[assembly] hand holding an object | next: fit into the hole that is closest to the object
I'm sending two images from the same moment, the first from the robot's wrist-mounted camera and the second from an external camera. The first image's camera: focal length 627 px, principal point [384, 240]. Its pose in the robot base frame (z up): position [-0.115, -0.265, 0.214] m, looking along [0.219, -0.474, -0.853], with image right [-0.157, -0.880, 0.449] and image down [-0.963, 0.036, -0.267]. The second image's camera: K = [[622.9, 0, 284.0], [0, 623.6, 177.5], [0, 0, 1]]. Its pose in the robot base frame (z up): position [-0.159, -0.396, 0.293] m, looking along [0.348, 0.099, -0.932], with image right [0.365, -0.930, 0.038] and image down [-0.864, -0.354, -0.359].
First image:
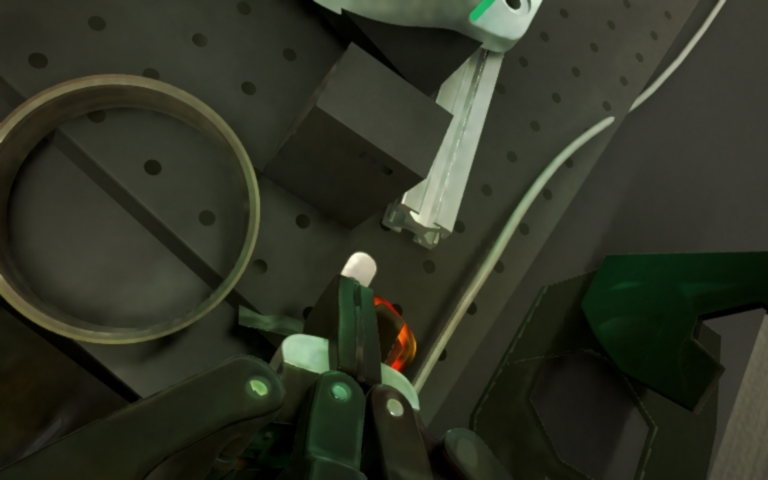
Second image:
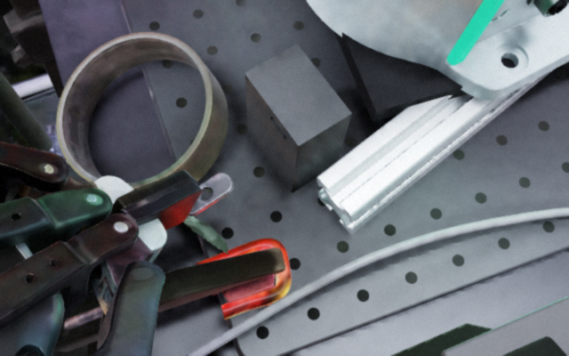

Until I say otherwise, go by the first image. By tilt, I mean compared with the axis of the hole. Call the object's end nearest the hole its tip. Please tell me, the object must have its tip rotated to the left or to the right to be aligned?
To the left.
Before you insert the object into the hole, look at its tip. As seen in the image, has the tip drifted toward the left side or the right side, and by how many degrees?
The right side, 5 degrees
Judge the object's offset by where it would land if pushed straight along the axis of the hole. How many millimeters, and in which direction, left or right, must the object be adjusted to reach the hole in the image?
9.8 mm, left
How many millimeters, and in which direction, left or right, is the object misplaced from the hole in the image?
9.8 mm, right
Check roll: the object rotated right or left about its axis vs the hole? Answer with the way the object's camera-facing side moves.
Left
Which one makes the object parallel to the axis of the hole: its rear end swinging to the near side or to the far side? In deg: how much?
9 degrees to the near side
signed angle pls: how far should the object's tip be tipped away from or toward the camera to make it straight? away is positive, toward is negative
+9°
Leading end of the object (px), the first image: [367, 254]
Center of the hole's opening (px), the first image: [376, 163]
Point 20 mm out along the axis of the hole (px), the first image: [351, 213]
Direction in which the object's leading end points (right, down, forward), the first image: [0.47, -0.83, 0.30]
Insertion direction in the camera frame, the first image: [0.37, -0.82, 0.45]
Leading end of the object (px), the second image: [230, 178]
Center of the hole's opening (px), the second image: [278, 128]
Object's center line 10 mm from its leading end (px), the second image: [210, 191]
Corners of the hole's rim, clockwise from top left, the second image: [270, 115], [286, 136], [285, 140], [270, 120]
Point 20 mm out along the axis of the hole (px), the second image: [239, 151]
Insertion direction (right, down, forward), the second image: [0.83, -0.51, 0.23]
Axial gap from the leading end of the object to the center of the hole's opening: 30.3 mm
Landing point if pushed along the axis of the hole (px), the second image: [290, 142]
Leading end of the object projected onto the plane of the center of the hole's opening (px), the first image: [403, 177]
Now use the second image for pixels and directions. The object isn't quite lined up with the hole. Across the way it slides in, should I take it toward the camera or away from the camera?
away
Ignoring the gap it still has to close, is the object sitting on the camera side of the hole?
Yes
